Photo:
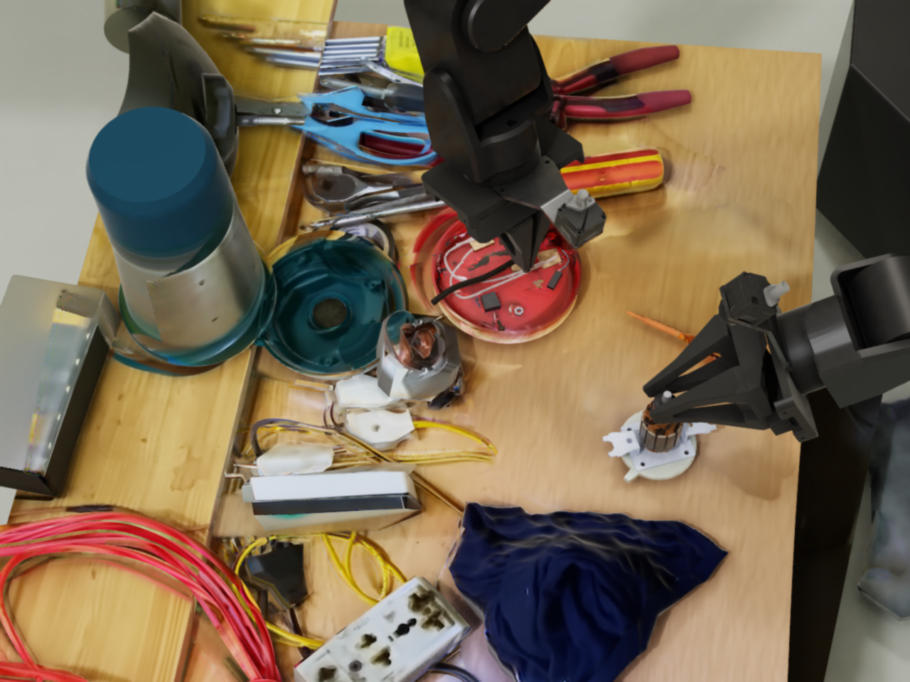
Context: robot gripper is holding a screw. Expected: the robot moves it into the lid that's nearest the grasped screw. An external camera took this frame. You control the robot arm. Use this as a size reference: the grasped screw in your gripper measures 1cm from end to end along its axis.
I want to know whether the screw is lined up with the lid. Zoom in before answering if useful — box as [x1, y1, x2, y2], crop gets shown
[350, 130, 650, 430]
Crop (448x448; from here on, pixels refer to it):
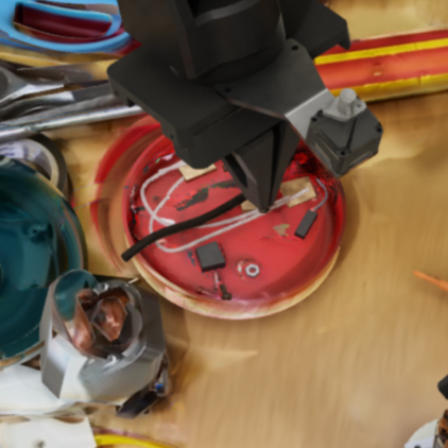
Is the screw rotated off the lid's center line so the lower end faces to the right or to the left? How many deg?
Hard to tell from this view: probably between 28 degrees left and 15 degrees right. A closer look or another angle would help.
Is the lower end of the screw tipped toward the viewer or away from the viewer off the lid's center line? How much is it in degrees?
Hard to tell from this view: somewhere between 22 degrees toward and 21 degrees away. I'd look again from closer, or from another side.
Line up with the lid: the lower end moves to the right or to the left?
Left
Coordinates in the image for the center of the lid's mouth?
(234, 208)
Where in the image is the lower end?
(263, 210)
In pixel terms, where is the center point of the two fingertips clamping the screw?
(260, 202)
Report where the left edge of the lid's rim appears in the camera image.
(125, 201)
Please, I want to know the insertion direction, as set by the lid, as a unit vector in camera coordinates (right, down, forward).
[-0.01, 0.51, 0.86]
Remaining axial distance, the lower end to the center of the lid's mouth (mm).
0.6 mm
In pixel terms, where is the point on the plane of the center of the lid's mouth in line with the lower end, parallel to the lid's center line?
(263, 211)
